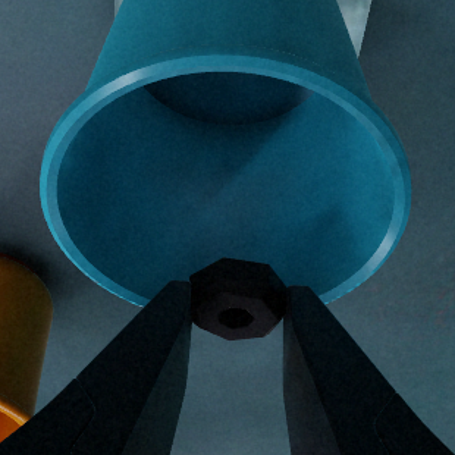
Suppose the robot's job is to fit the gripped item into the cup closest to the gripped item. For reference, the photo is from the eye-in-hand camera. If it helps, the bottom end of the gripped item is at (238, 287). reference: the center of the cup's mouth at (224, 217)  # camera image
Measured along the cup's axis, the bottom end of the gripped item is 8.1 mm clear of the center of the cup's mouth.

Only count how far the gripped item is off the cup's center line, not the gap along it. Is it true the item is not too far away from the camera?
No
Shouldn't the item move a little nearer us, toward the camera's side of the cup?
Yes
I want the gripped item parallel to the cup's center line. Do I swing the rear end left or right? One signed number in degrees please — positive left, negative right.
-2
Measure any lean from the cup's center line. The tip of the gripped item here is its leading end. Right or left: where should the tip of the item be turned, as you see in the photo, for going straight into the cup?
left
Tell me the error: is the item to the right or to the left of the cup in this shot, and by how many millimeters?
To the right, 2.9 millimeters
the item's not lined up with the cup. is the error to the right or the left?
to the right
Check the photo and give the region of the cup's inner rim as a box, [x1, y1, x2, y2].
[52, 71, 398, 319]
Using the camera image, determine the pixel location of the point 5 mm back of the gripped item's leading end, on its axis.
(236, 309)
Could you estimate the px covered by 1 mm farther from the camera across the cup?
3.8
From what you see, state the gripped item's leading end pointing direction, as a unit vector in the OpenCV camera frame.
[0.12, -0.75, 0.66]
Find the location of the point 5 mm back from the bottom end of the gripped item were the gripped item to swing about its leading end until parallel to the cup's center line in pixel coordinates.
(237, 309)
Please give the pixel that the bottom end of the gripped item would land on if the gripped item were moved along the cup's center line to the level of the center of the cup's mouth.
(239, 254)
